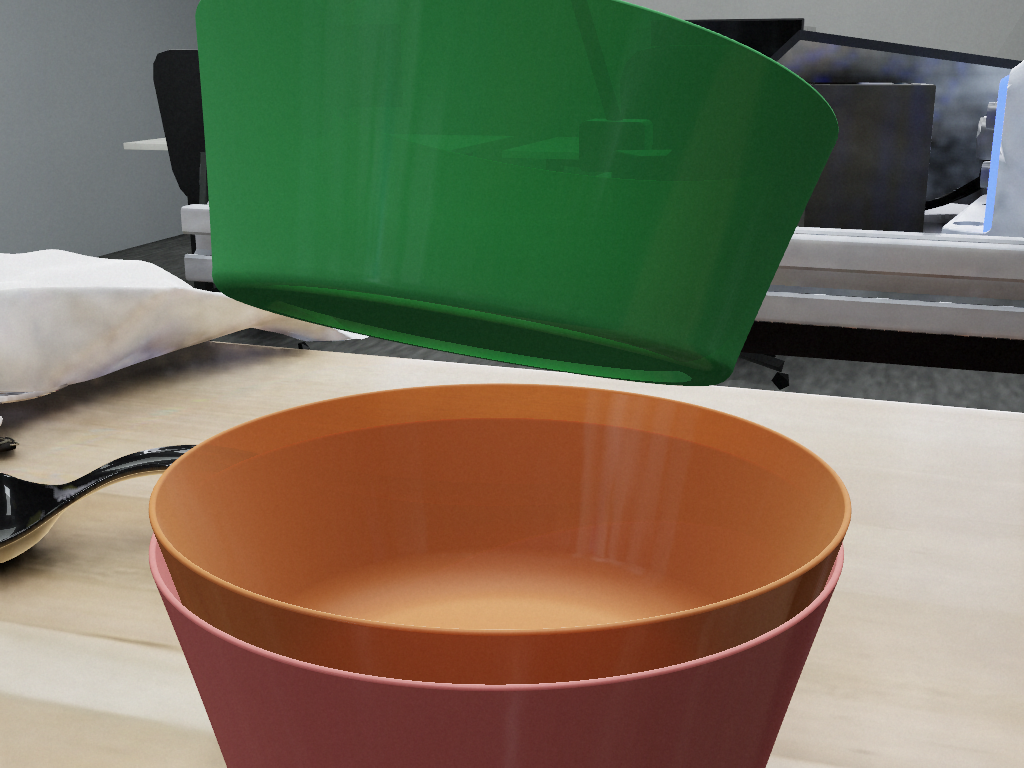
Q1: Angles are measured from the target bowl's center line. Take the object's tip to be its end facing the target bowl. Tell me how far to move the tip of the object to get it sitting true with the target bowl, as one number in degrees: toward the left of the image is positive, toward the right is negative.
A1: -11°
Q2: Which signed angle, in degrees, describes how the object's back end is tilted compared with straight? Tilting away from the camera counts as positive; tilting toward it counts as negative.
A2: +18°
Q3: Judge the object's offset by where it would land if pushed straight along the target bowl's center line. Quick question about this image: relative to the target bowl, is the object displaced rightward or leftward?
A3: It's displaced leftward.
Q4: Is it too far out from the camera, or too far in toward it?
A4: Too far out from the camera, 20.0 mm.
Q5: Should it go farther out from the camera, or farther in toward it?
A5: Farther in toward the camera, 20.0 mm.
